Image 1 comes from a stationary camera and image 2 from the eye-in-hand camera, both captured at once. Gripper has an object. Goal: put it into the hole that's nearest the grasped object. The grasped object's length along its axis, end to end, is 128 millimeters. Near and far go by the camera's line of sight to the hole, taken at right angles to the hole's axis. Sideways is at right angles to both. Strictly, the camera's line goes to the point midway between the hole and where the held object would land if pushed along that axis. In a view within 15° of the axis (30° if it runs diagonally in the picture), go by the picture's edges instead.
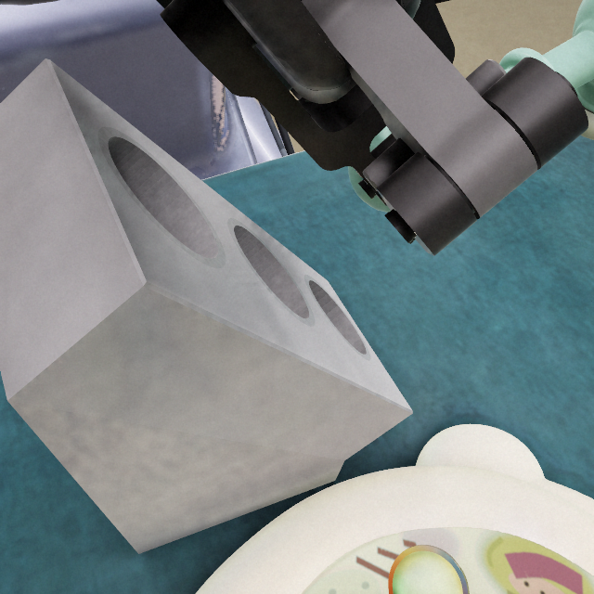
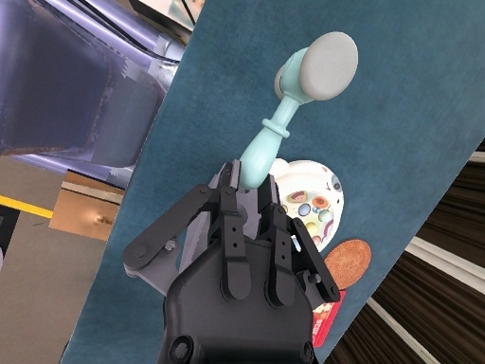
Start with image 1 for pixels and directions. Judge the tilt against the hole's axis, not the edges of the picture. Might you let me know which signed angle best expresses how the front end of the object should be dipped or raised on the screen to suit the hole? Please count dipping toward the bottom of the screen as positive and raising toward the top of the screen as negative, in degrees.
+9°
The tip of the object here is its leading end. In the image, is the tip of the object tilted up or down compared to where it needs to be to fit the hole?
up
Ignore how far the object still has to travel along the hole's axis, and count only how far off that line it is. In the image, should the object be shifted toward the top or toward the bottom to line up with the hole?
Toward the bottom
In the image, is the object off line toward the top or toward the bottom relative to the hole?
Toward the top
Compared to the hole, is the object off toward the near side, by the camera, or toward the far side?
Toward the far side, 12.8 mm.
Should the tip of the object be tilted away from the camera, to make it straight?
Yes
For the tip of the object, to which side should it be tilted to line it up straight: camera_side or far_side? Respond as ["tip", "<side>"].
["tip", "far_side"]
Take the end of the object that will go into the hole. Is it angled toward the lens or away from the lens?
Toward the lens
